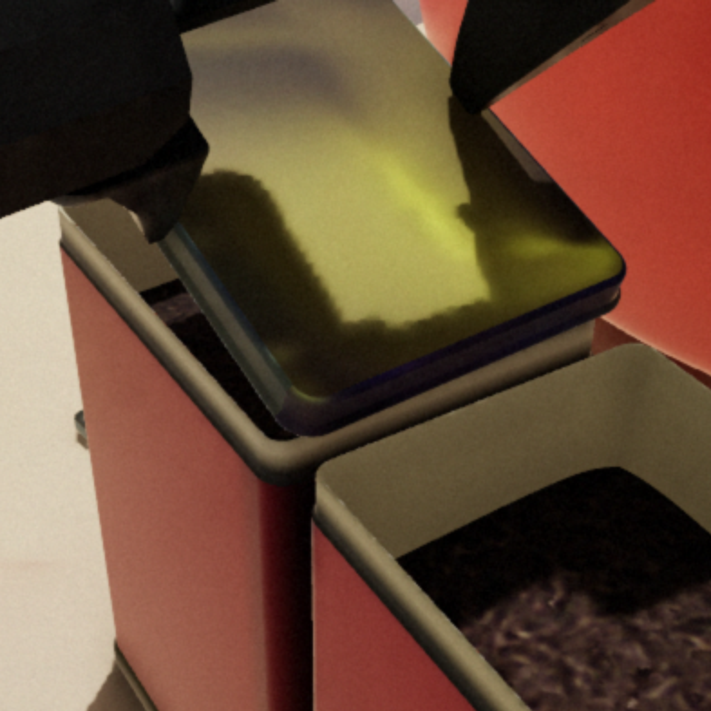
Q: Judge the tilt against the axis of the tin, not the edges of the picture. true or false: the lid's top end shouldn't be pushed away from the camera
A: false
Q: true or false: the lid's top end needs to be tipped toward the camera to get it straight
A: false
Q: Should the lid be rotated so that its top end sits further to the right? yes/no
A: no
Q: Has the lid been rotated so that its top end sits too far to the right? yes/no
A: yes
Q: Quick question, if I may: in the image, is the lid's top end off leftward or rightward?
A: It is off 9.0° rightward.
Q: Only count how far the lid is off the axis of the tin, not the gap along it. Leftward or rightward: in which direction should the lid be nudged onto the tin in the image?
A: Leftward
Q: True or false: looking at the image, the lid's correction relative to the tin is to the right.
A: False
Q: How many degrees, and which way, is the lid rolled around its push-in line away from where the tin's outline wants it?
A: 2.0° counterclockwise.
